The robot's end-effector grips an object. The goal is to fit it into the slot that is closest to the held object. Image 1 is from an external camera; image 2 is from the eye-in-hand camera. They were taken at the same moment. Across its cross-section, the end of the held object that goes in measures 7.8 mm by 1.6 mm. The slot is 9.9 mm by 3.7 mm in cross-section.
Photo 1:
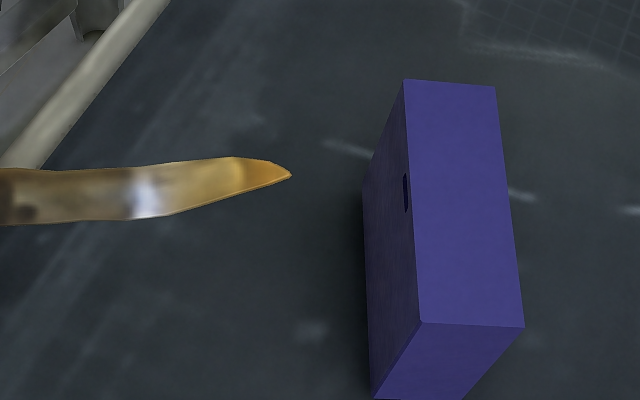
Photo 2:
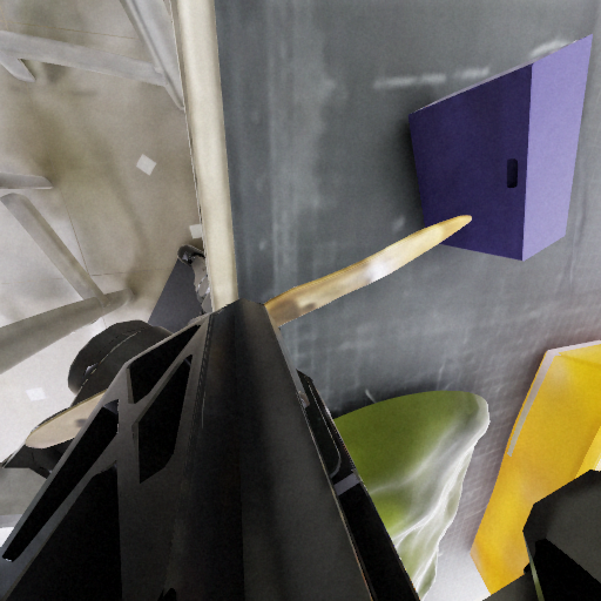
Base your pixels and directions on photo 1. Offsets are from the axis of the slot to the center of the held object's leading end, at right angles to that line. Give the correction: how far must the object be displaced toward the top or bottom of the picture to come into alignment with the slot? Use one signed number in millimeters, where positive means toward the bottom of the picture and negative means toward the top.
+2.4 mm
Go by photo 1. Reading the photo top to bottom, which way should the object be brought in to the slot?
Toward the bottom
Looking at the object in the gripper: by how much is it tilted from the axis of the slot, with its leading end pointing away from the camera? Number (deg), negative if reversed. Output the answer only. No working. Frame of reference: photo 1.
-7
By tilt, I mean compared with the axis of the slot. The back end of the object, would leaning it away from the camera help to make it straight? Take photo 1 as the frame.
No
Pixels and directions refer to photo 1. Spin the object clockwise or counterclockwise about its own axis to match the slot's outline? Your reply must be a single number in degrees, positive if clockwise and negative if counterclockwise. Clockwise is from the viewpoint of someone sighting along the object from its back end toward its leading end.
-23
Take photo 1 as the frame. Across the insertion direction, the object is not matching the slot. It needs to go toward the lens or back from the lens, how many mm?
Back from the lens, 8.2 mm.
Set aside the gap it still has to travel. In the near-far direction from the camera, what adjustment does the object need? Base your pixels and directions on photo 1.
Move it farther from the camera.
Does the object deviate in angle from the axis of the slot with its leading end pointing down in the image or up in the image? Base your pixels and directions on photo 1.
Up
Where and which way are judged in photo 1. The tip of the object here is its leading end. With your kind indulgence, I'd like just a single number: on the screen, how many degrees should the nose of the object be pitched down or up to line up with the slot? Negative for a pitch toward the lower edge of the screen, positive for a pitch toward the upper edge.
-8°
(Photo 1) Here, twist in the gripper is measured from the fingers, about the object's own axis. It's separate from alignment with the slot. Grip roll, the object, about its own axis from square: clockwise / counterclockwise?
Clockwise
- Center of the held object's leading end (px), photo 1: x=291, y=173
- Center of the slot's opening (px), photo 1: x=405, y=192
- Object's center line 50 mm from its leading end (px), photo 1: x=61, y=188
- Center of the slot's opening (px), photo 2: x=512, y=173
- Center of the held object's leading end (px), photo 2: x=472, y=216
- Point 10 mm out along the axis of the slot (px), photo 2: x=490, y=186
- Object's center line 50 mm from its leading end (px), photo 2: x=329, y=291
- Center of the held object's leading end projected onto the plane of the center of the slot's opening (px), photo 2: x=539, y=178
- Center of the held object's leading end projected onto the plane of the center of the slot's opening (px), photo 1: x=415, y=182
